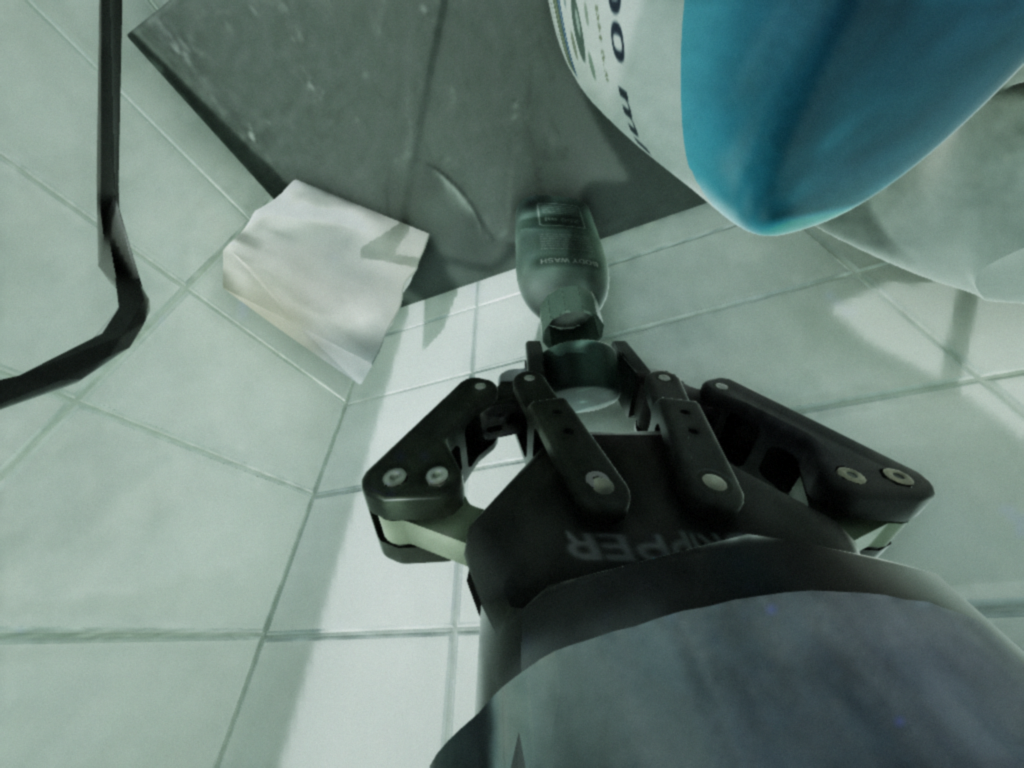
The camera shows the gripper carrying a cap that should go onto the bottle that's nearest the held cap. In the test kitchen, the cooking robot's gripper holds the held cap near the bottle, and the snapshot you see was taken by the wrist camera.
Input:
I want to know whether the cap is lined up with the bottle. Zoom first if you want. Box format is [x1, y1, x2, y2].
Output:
[510, 270, 660, 420]
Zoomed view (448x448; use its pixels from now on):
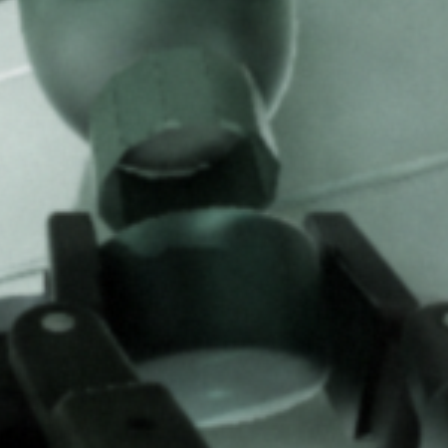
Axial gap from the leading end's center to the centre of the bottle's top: 19 mm
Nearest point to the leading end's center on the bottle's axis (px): (201, 267)
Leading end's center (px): (198, 260)
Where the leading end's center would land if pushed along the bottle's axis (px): (183, 183)
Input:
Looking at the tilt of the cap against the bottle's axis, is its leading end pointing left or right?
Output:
Right
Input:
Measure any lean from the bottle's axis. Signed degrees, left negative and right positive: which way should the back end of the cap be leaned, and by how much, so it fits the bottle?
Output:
+4.3°
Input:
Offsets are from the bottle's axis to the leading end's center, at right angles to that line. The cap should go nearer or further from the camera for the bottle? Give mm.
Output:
Further, 2 mm.
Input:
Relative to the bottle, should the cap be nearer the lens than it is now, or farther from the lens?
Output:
Farther
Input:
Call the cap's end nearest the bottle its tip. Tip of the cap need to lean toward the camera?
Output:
No
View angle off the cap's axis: 60.6°
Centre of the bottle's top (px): (186, 190)
